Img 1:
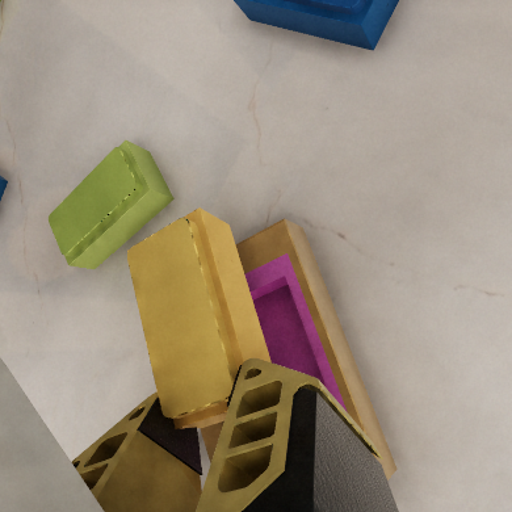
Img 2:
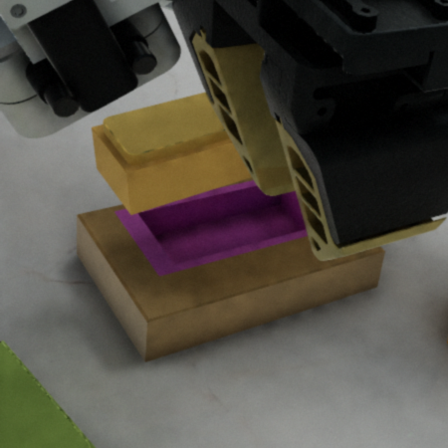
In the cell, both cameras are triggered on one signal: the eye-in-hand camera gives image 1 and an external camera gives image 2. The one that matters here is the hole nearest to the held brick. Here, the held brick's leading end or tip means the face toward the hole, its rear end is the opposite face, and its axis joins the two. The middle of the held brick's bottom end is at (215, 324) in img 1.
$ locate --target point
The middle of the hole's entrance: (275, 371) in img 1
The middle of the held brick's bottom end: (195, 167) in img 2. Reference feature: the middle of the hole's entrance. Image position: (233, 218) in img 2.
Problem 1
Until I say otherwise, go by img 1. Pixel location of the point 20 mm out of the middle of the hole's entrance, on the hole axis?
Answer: (252, 375)
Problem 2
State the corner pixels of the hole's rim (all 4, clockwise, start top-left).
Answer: (213, 309), (285, 275), (347, 444), (265, 466)
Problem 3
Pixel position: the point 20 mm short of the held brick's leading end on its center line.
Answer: (182, 317)
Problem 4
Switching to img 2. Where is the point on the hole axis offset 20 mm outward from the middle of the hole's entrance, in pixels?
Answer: (237, 180)
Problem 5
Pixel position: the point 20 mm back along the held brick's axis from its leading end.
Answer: (192, 124)
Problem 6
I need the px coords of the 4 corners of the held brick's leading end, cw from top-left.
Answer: (96, 168), (250, 125), (289, 165), (131, 215)
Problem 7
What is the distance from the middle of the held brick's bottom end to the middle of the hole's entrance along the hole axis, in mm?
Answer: 32 mm
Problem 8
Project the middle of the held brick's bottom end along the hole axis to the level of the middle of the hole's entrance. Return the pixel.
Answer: (190, 231)
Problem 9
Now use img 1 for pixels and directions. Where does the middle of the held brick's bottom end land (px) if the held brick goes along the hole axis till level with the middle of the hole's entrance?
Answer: (256, 326)
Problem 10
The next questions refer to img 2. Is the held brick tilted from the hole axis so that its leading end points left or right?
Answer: right
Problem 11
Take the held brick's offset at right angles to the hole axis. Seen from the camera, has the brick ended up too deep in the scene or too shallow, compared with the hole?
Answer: Too shallow
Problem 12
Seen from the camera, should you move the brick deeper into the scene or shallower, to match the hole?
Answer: Deeper
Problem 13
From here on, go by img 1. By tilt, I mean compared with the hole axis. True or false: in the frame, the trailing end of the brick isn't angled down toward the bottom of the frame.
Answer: True
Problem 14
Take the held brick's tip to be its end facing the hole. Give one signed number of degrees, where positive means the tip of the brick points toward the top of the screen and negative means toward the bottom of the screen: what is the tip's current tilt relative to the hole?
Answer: -6.0
